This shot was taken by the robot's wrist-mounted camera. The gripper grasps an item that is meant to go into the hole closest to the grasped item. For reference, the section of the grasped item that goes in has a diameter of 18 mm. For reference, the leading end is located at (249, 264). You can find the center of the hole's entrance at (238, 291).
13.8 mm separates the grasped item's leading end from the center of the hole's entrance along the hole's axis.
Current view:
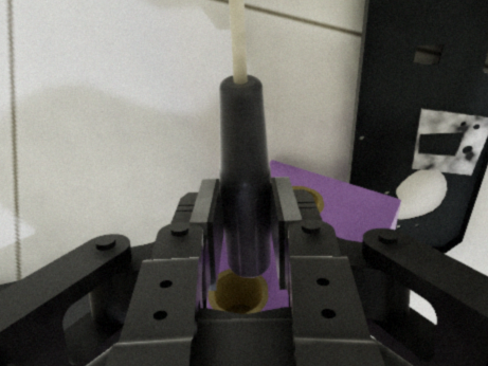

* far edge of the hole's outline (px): (237, 271)
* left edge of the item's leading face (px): (229, 265)
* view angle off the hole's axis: 37°
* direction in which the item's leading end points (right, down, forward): [0.06, 0.85, 0.53]
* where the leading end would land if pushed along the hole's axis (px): (250, 286)
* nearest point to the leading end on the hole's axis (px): (236, 269)
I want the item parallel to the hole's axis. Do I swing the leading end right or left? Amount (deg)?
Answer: 0°
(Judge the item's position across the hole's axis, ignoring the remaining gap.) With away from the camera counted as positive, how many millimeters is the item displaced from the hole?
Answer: 2.5 mm
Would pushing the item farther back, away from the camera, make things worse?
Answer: Yes
